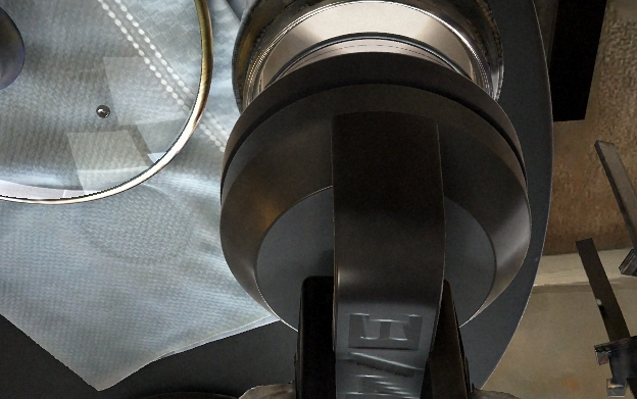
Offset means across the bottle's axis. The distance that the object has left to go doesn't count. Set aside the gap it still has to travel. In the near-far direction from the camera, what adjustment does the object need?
Move it nearer the camera.
